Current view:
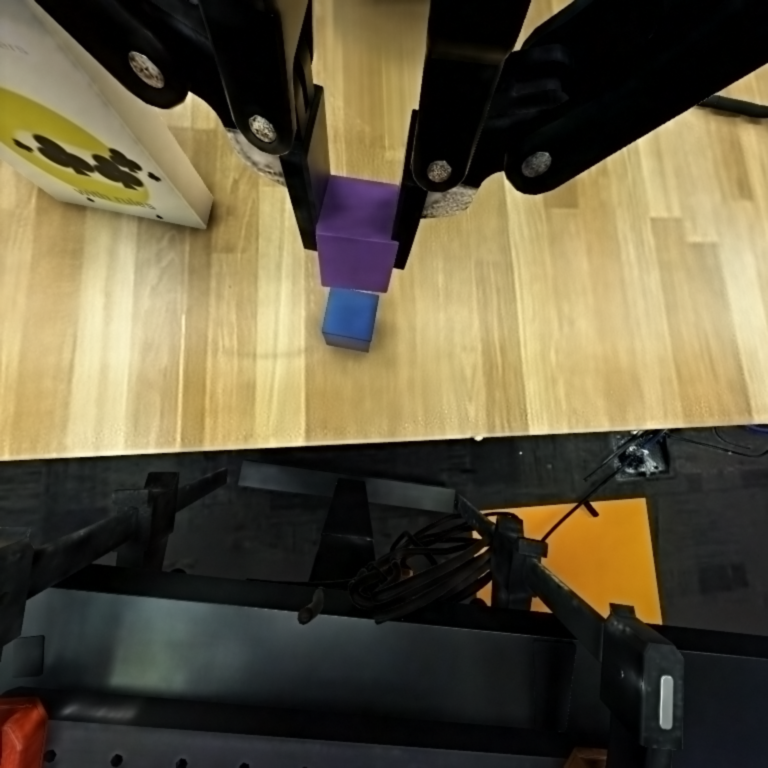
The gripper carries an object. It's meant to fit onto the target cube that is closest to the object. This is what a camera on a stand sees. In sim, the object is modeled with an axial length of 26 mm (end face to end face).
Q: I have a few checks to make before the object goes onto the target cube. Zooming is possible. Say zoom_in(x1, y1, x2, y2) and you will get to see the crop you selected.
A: zoom_in(240, 200, 460, 420)
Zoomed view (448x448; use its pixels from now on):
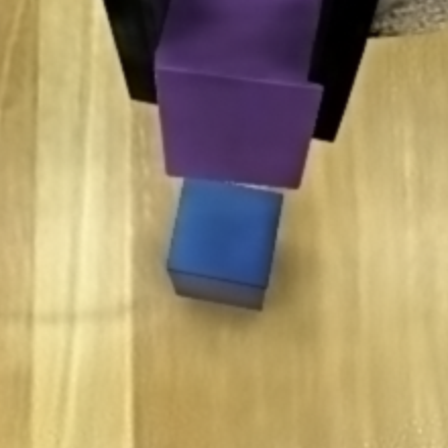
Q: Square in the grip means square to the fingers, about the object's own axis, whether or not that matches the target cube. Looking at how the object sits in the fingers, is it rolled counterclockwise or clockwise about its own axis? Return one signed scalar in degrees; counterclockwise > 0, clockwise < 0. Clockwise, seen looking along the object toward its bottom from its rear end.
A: +6
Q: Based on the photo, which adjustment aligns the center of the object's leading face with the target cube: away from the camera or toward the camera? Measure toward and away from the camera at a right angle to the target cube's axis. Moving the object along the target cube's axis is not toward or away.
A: toward
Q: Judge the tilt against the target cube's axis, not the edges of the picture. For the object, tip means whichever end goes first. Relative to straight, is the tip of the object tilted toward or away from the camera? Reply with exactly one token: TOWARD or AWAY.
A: TOWARD
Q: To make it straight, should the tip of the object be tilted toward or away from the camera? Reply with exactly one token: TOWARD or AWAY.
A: AWAY
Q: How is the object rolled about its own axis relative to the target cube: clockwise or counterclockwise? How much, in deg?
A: 7 degrees counterclockwise
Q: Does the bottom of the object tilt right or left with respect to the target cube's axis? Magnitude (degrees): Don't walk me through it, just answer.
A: 2 degrees left
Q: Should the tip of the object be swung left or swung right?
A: It should be swung right.
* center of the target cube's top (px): [225, 230]
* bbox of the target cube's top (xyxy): [164, 172, 284, 289]
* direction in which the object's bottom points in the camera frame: [-0.14, 0.32, 0.94]
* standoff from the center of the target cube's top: 32.5 mm
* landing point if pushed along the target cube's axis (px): [235, 199]
